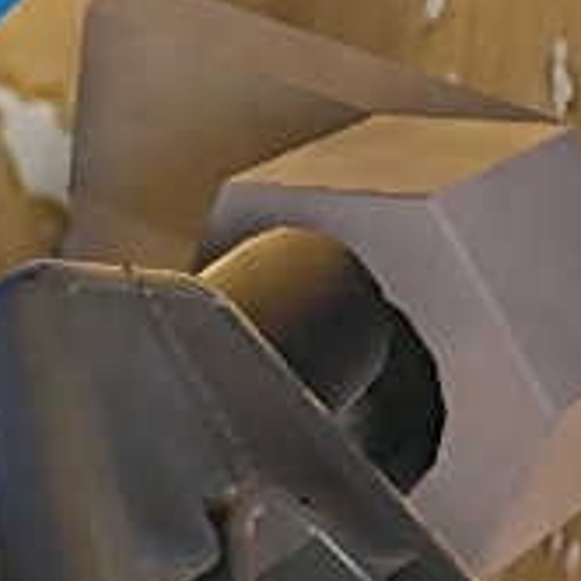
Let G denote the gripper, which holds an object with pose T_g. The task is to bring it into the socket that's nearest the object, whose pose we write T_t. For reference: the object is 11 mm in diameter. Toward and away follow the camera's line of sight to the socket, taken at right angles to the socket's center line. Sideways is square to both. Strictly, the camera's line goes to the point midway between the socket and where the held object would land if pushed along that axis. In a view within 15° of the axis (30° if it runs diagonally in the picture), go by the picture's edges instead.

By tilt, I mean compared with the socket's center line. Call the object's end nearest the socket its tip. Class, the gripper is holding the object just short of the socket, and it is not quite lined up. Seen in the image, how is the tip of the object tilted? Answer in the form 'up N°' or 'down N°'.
up 6°

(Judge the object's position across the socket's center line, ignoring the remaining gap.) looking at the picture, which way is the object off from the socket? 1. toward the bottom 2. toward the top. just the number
2

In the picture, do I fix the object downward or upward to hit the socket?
Fix it downward in the picture.

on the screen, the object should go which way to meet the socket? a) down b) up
a

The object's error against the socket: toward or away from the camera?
Toward

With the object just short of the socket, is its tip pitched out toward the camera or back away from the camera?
Back away from the camera
